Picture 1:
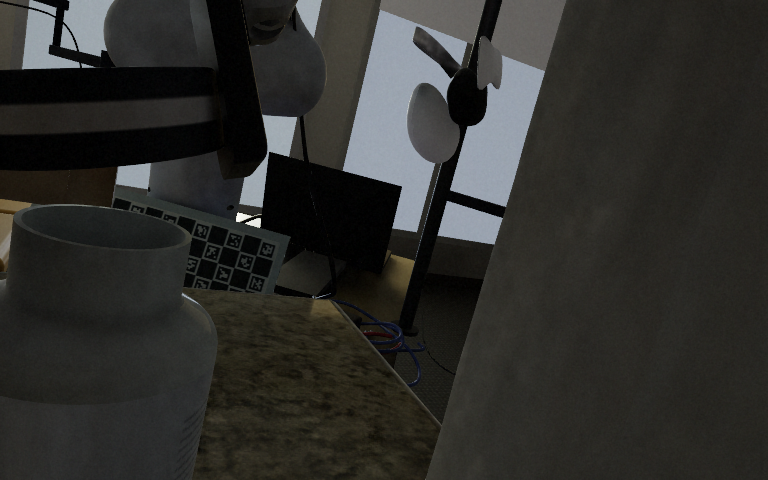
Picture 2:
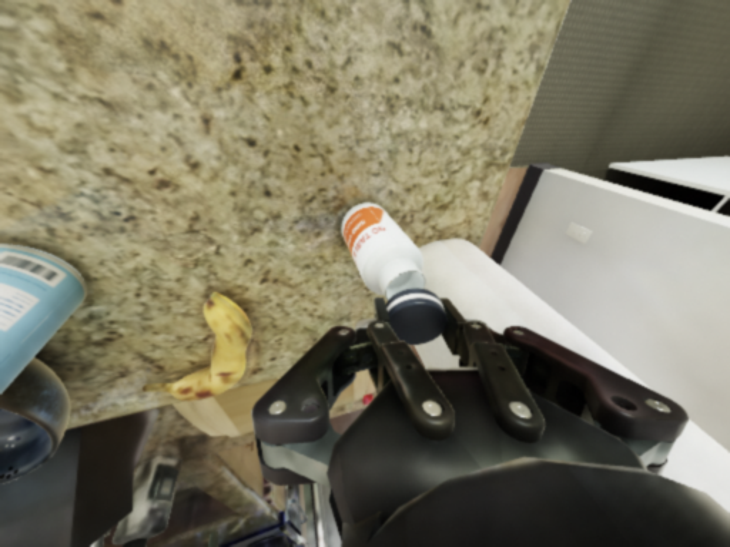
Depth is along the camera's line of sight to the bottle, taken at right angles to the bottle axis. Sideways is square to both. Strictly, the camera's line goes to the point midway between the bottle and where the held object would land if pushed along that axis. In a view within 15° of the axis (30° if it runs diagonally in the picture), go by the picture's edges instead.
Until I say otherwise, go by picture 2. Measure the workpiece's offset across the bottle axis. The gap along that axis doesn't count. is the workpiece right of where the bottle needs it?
no
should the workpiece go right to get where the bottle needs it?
yes
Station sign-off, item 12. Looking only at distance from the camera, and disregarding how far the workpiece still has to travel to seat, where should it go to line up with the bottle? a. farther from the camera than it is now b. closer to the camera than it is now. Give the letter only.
b
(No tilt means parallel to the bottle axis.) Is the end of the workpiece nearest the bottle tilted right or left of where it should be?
right
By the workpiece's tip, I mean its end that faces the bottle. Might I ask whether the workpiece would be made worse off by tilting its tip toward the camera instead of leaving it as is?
No
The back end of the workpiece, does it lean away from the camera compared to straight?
No
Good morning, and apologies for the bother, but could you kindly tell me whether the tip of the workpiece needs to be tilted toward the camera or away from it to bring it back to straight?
Toward
